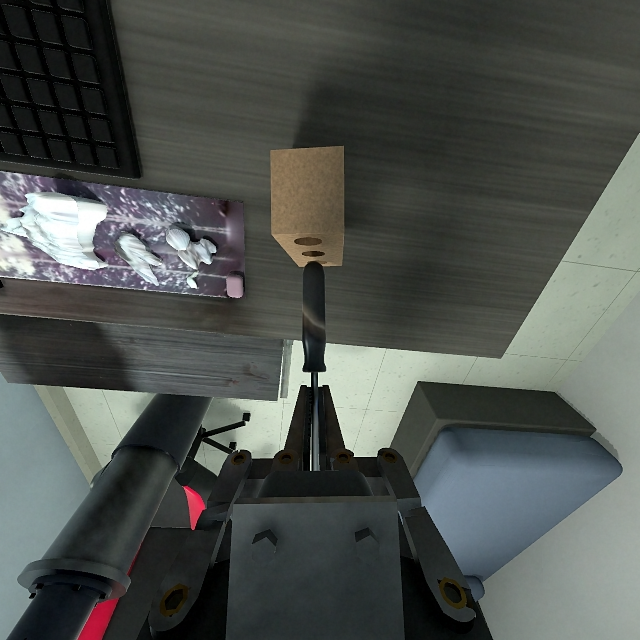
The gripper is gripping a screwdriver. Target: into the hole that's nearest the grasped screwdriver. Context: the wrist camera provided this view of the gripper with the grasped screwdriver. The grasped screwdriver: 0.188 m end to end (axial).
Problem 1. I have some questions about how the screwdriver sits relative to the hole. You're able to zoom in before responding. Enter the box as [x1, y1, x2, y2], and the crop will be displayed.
[250, 210, 370, 330]
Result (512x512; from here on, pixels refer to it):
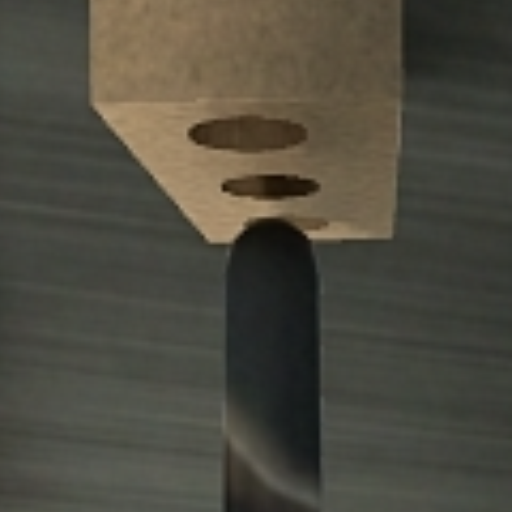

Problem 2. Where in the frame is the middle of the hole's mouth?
[270, 187]

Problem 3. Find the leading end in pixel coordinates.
[271, 224]

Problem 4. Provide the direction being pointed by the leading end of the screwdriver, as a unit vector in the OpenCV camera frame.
[-0.01, -0.97, 0.24]

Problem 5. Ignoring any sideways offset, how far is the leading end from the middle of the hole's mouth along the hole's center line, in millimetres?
8.5 mm

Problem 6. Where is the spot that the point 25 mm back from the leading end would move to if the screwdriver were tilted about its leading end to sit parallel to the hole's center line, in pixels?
[272, 354]

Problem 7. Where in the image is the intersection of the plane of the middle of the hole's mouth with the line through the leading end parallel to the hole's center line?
[271, 179]

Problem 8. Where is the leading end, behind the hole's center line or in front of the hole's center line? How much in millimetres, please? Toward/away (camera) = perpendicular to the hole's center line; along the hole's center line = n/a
Can't tell exactly from this view: probably between 13.0 mm in front and 2.0 mm behind. A closer look or another angle would help.

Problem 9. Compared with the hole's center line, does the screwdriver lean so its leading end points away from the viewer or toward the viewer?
Away

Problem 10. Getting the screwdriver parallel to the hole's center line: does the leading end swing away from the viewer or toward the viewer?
Toward
